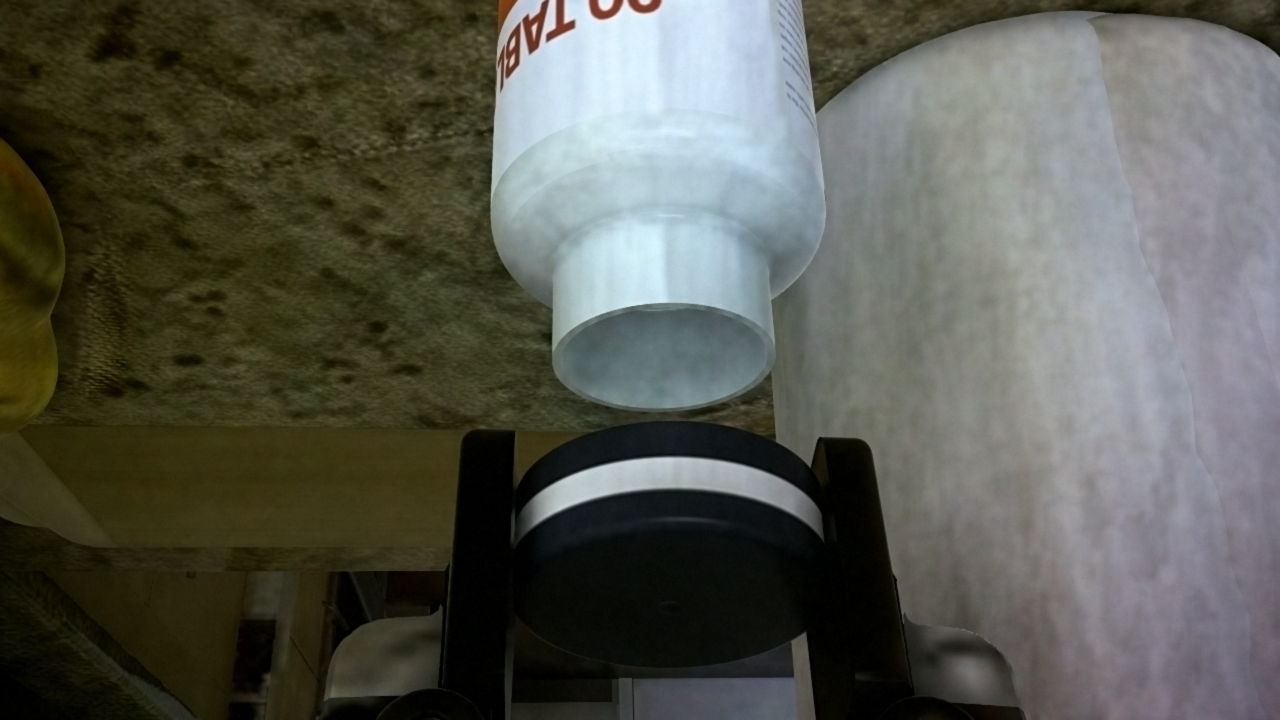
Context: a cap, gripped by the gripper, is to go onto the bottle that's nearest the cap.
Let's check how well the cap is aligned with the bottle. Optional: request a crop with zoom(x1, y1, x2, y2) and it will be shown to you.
zoom(350, 140, 880, 670)
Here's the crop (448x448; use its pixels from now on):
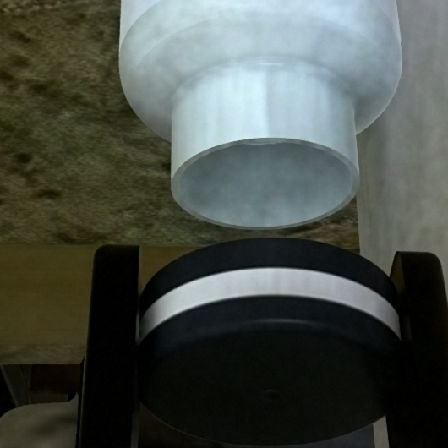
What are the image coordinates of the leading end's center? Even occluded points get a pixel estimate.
x=269, y=308
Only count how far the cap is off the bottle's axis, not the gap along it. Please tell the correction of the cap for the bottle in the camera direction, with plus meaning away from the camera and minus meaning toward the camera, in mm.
+3.3 mm
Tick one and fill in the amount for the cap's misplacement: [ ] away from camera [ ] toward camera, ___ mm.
Toward camera, 3.3 mm
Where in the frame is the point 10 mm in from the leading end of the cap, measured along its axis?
x=270, y=367
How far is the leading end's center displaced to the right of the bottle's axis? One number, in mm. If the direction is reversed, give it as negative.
-0.2
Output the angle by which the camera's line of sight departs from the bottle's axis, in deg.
61°
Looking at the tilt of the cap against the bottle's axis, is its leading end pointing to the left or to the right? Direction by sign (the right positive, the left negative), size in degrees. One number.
1
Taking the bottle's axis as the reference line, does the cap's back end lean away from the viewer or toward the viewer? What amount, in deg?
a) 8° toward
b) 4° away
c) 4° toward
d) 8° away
a
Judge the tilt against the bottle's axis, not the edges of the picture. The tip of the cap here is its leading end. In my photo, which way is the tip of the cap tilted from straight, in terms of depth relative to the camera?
Away from the camera
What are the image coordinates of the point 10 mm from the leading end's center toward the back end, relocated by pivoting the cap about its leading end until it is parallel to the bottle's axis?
x=271, y=370
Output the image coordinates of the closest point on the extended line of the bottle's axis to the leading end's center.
x=270, y=316
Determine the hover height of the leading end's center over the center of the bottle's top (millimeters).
23.1 mm
